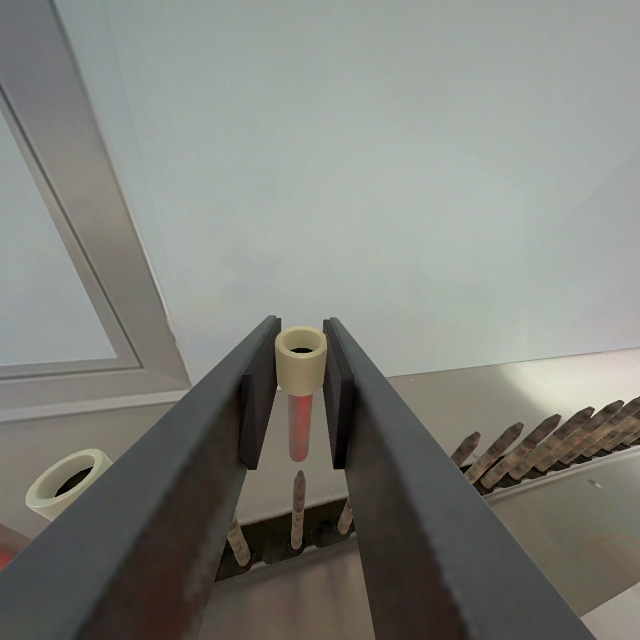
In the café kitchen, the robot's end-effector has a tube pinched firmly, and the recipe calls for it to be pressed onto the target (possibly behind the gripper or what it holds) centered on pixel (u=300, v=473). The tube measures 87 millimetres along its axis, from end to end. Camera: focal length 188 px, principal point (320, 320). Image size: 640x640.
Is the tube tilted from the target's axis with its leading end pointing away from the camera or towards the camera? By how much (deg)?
Away, 2°
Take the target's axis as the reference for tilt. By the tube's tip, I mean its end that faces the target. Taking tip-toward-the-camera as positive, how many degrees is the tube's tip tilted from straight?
-2 degrees
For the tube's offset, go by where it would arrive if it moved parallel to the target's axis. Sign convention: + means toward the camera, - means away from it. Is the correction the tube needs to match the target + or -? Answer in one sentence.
The correction is +.
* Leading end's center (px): (298, 451)
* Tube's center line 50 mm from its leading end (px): (300, 399)
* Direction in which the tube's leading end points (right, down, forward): [-0.07, 0.86, 0.50]
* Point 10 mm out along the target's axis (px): (300, 466)
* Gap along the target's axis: 22.3 mm
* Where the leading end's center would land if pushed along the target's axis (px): (297, 468)
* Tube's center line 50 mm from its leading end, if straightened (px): (301, 397)
